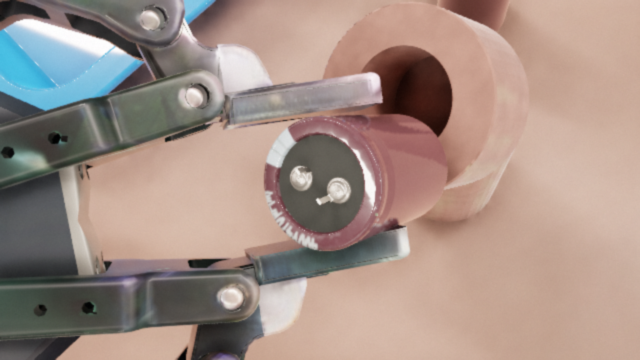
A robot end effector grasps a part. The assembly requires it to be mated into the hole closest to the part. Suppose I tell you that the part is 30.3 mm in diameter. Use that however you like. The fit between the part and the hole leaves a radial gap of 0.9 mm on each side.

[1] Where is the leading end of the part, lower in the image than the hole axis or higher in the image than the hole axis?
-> lower

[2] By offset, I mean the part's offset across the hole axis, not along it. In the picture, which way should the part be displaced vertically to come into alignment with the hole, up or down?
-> Up

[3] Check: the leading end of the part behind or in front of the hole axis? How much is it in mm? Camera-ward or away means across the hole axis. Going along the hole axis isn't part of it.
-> 2.4 mm in front

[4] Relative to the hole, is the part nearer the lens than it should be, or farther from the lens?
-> Nearer

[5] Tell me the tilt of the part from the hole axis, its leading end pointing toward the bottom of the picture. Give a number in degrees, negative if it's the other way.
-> -1.3

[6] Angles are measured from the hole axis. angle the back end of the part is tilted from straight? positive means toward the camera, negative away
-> +2.7°

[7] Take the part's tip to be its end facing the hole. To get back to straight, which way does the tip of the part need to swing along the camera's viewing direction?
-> Toward the camera

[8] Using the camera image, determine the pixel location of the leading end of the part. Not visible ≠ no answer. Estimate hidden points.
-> (397, 167)

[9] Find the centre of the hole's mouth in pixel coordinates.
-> (400, 100)

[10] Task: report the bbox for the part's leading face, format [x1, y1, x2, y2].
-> [349, 114, 448, 220]

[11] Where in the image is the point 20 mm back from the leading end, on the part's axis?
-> (366, 174)

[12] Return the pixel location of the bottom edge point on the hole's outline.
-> (401, 154)

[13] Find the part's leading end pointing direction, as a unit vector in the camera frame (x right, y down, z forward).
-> [0.49, -0.10, 0.87]

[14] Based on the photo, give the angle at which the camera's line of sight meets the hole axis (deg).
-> 25.1

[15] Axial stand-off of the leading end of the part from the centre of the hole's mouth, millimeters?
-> 8.5 mm
